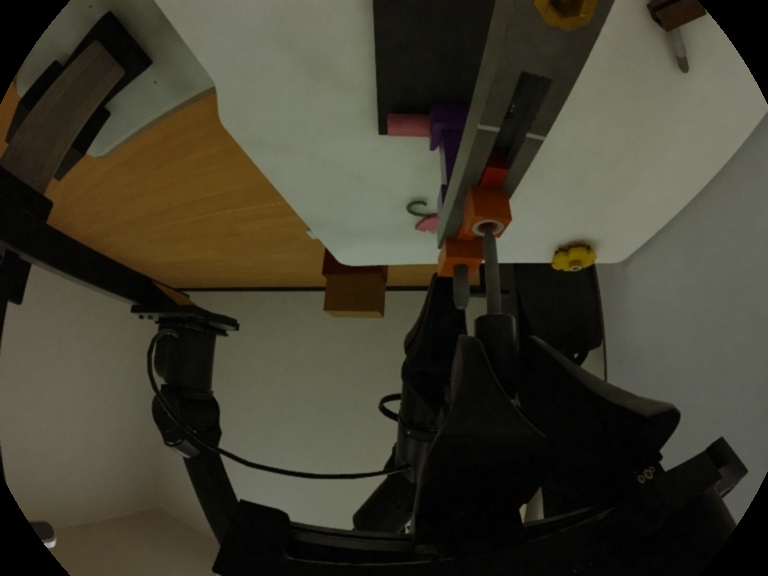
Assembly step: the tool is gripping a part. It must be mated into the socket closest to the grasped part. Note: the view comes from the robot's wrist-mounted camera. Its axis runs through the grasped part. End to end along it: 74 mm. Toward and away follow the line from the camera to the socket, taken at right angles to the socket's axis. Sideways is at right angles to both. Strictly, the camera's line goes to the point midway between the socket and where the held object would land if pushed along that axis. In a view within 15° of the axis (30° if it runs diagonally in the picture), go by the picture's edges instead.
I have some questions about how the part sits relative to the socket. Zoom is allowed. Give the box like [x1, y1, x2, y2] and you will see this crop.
[420, 190, 530, 300]
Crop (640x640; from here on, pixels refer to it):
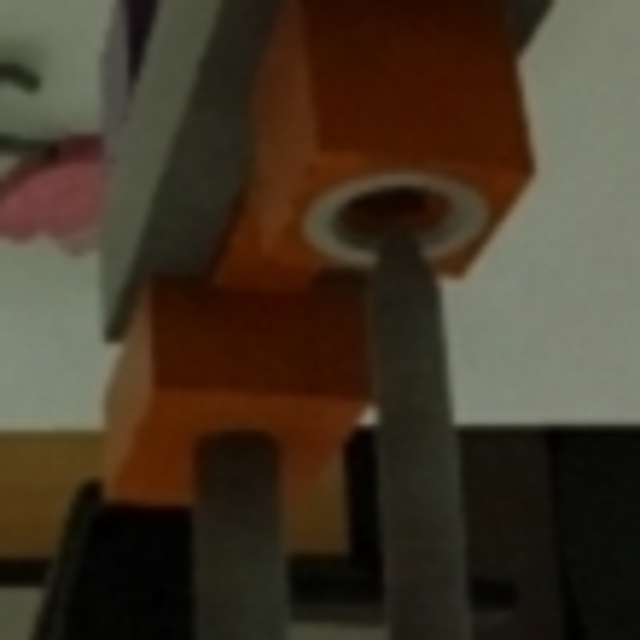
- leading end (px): [397, 231]
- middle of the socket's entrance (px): [396, 221]
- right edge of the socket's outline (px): [458, 215]
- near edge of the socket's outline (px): [392, 189]
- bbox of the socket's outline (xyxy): [333, 189, 458, 250]
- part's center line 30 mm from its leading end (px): [426, 602]
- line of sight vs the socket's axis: 61°
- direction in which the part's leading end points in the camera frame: [0.05, -0.96, 0.29]
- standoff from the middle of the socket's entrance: 2 mm
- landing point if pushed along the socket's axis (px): [394, 208]
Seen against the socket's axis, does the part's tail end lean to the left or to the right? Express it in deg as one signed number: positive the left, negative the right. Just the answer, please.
0
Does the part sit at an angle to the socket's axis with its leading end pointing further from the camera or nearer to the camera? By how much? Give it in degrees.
nearer, 1°
